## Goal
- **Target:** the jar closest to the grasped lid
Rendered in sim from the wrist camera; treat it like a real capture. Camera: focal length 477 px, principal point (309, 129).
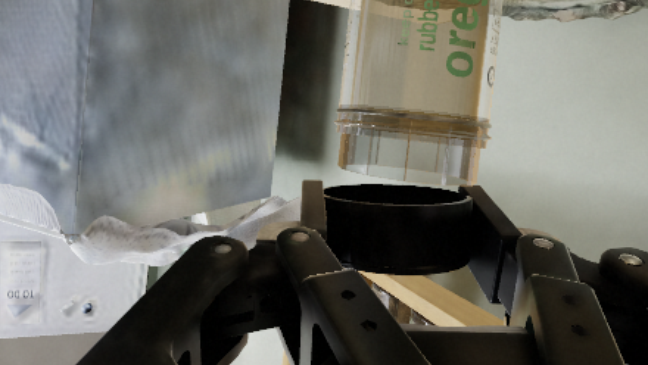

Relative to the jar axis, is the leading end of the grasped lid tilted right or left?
Left
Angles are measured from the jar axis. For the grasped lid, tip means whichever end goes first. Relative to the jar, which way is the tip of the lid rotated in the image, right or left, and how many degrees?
Left, 5.4 degrees
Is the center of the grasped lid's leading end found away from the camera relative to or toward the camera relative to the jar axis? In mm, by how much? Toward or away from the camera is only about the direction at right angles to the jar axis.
Unclear from this view: probably between 0 mm and 22 mm away. A closer look or another angle would help.
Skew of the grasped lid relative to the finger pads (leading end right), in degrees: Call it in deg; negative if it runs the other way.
-1.1
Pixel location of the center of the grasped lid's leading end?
(392, 193)
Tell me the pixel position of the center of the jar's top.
(405, 174)
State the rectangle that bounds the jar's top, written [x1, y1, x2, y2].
[338, 164, 476, 186]
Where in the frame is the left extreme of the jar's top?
(337, 165)
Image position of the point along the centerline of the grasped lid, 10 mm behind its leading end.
(391, 223)
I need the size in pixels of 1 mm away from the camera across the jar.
0.3
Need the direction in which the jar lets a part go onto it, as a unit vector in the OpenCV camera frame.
[0.11, -0.99, -0.02]
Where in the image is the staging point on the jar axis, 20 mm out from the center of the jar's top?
(398, 235)
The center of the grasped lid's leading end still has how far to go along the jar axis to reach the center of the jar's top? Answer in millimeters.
7 mm
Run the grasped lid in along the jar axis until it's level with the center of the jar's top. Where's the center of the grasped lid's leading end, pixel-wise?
(394, 172)
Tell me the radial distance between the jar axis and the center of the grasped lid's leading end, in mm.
5 mm
